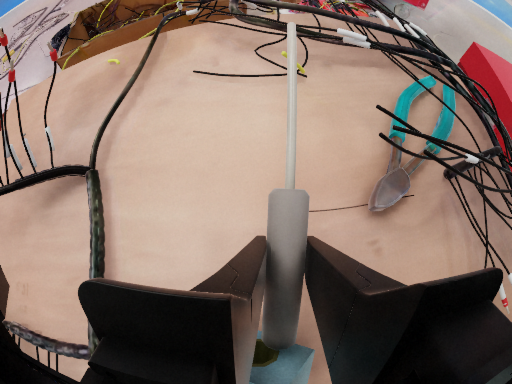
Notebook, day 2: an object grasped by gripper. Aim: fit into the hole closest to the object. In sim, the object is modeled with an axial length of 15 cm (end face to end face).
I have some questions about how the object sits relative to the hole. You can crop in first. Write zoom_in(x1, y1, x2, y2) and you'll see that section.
zoom_in(170, 204, 350, 384)
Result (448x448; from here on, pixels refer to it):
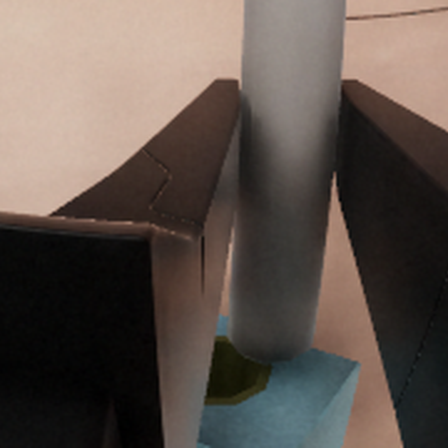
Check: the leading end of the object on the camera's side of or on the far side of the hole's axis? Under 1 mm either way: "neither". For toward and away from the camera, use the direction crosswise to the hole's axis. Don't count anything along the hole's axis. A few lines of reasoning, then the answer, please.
Leading end at (270, 345), hole at (212, 367)
Gap along the axis ≈ 0.4 mm
Pushed straight in, it lands at (270, 346)
Its miss has a component of 25.7 px away from the camera
Scale that way ≈ 3.13 px/mm
Offset = 25.7 / 3.13 = 8.2 mm
So: Far side
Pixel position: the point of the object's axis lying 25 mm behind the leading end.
(280, 236)
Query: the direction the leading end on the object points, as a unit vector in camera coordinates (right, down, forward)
[-0.04, 1.00, 0.05]
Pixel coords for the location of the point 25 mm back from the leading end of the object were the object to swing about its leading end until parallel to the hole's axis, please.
(282, 236)
